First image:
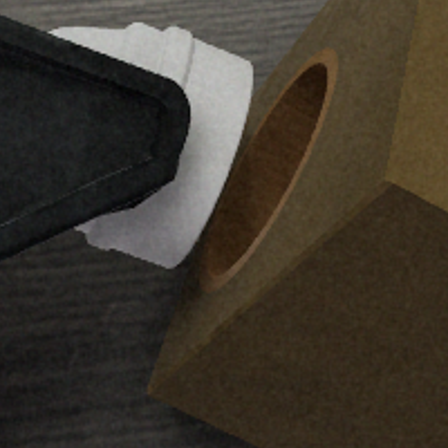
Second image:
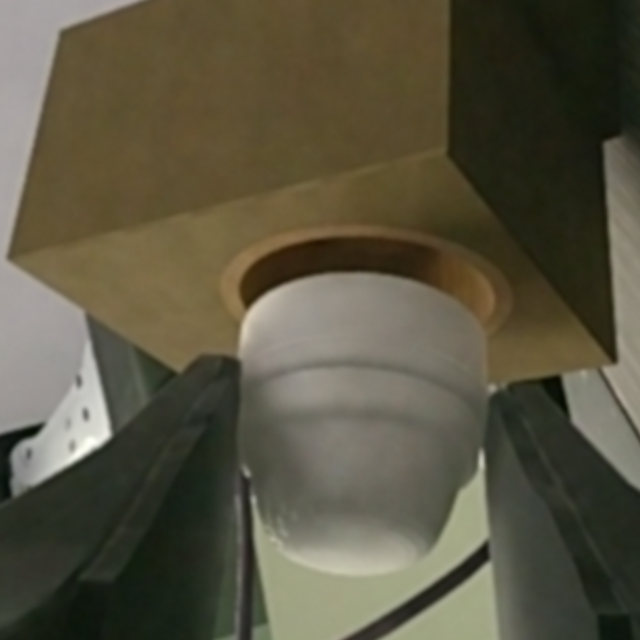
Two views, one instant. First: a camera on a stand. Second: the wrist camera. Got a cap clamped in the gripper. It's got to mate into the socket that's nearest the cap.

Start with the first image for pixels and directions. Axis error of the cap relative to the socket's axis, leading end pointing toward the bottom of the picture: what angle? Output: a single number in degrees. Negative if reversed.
-6

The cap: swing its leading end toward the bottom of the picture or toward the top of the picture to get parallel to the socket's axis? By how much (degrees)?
6° down

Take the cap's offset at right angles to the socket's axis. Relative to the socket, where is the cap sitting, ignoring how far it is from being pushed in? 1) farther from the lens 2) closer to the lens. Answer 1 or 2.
2

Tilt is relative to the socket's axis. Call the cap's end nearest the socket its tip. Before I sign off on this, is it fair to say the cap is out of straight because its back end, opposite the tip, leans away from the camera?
No
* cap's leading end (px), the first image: [207, 163]
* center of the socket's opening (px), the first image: [264, 168]
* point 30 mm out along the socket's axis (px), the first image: [90, 76]
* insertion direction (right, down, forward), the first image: [0.87, 0.46, 0.15]
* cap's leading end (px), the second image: [363, 341]
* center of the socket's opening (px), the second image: [365, 300]
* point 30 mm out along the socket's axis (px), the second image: [354, 503]
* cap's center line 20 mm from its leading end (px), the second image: [355, 474]
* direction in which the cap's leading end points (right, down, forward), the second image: [0.07, -0.79, 0.60]
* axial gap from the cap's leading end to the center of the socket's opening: 8 mm
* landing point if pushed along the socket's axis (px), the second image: [366, 289]
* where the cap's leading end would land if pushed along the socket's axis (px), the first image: [254, 188]
